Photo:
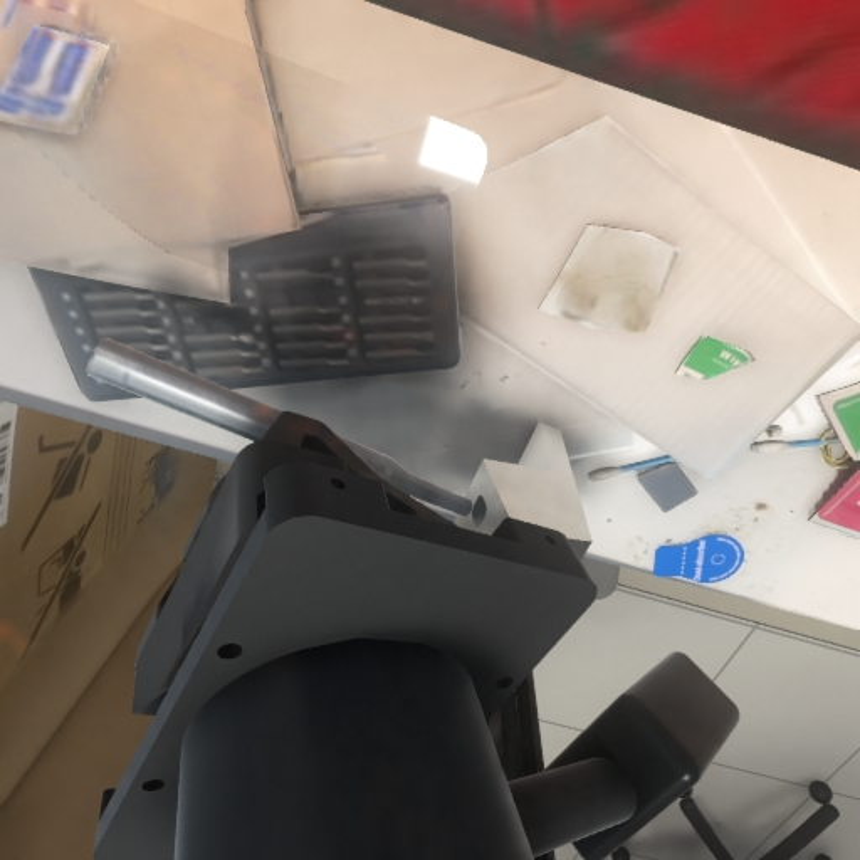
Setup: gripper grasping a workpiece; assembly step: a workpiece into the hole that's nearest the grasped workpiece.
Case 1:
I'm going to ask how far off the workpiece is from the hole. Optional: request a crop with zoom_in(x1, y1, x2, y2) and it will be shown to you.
zoom_in(410, 400, 580, 570)
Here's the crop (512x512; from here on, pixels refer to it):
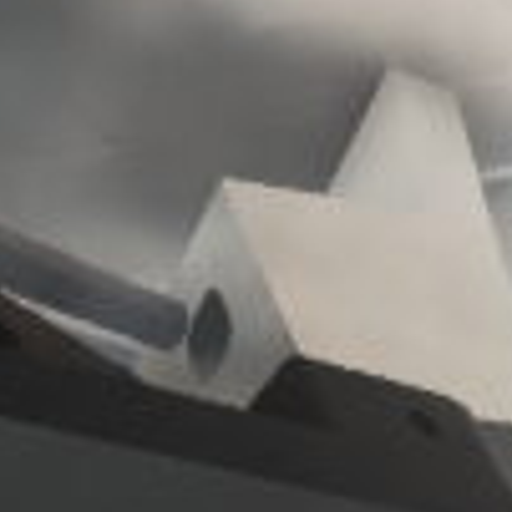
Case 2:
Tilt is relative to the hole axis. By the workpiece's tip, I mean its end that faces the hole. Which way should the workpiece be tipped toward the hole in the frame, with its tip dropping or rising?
rising
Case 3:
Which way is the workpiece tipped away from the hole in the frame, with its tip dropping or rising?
dropping
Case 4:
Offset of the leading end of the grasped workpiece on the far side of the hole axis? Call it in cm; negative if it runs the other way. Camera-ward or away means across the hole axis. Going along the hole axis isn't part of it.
-0.16
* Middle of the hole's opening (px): (209, 335)
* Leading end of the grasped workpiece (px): (181, 330)
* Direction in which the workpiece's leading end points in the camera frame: [0.87, 0.39, 0.31]
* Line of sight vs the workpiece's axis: 66°
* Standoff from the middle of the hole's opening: 0.45 cm
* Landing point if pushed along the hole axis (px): (215, 335)
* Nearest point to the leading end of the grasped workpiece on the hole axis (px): (175, 331)
